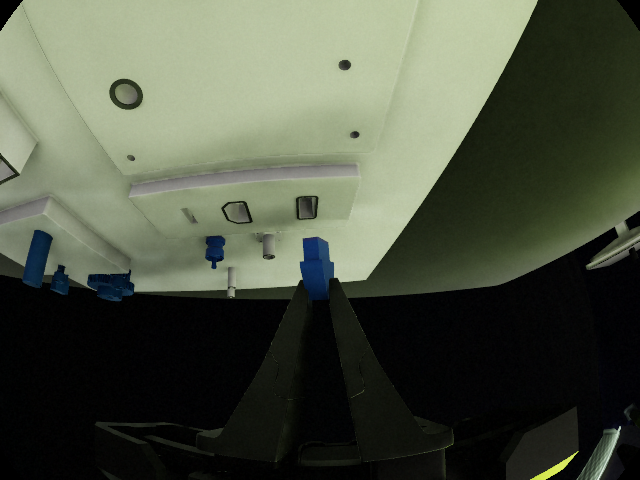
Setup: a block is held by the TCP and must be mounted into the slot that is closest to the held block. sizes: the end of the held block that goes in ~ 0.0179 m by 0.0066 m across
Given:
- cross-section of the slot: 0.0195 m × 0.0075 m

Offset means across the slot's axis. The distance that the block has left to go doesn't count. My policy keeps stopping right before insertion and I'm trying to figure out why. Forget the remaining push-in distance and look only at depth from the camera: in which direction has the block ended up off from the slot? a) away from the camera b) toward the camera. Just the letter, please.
b

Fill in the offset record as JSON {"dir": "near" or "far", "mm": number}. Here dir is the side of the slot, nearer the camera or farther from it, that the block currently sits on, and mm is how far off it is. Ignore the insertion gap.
{"dir": "near", "mm": 12.0}

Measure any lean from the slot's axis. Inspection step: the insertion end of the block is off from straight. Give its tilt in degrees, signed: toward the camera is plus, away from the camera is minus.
15°

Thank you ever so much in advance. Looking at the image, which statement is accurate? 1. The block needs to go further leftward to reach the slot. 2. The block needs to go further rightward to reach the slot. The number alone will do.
1
